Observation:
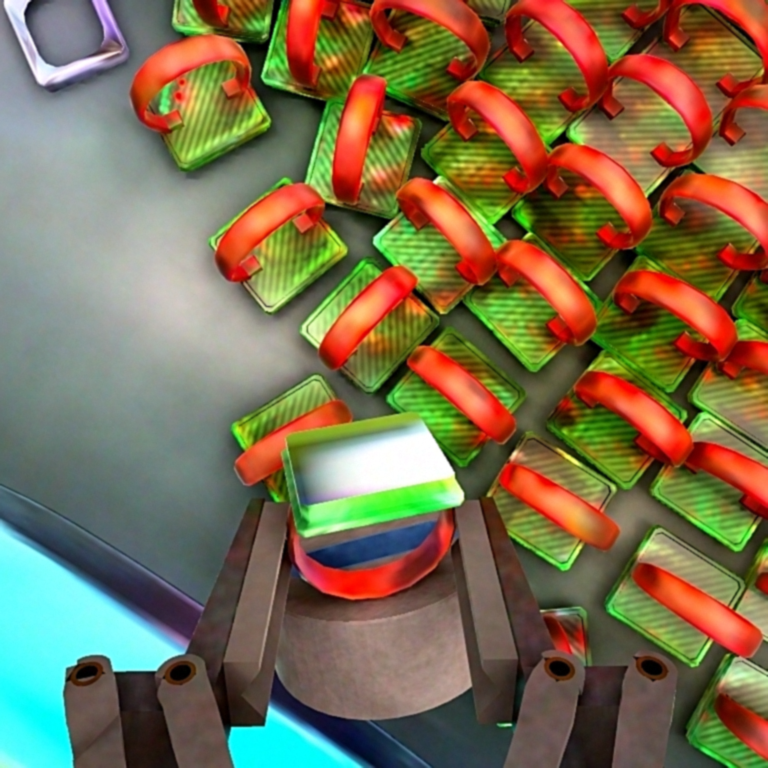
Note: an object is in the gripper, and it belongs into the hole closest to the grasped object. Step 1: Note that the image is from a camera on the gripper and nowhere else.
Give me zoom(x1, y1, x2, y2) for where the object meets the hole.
zoom(220, 388, 600, 768)
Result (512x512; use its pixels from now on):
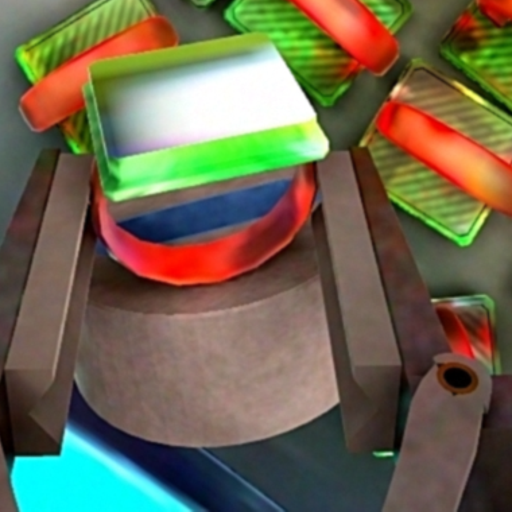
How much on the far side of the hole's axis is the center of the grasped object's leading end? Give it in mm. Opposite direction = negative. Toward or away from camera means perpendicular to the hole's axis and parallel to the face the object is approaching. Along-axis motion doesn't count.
-25.8
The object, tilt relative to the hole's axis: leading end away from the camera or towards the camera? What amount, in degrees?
Away, 9°
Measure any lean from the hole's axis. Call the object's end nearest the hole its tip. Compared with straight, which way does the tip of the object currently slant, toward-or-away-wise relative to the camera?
Away from the camera
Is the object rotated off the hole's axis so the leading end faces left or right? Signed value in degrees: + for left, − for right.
3
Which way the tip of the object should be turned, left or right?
It should be turned to the right.
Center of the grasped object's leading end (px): (213, 267)
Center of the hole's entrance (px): (208, 214)
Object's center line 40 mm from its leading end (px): (198, 120)
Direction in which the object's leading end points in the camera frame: [0.07, 0.90, 0.44]
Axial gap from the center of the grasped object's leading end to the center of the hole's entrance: 1.1 mm
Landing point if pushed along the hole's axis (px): (213, 272)
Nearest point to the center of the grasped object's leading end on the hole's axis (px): (207, 210)
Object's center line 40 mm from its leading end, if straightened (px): (186, 107)
